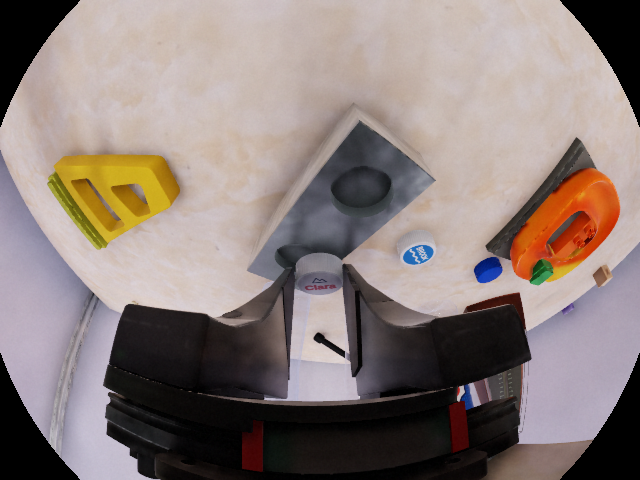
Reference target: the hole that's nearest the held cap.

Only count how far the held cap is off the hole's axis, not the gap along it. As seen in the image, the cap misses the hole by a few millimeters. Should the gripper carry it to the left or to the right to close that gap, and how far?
To the left, 14 mm
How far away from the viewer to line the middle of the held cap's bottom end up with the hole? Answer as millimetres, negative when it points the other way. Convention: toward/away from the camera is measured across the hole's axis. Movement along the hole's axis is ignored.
-1
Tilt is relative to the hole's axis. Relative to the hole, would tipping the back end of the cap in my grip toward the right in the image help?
No
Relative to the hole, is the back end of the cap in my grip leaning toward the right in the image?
Yes
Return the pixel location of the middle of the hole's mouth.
(298, 259)
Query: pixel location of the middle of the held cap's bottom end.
(319, 267)
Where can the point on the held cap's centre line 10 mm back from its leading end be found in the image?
(319, 280)
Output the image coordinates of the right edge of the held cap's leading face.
(342, 267)
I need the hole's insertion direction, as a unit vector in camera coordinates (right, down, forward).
[0.04, -0.75, 0.66]
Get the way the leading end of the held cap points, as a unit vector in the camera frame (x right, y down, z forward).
[-0.02, -0.75, 0.66]
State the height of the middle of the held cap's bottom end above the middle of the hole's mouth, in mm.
4 mm
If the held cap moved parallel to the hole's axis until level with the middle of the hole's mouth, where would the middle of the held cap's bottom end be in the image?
(319, 262)
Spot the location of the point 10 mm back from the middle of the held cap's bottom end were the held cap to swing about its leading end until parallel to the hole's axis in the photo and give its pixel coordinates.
(318, 280)
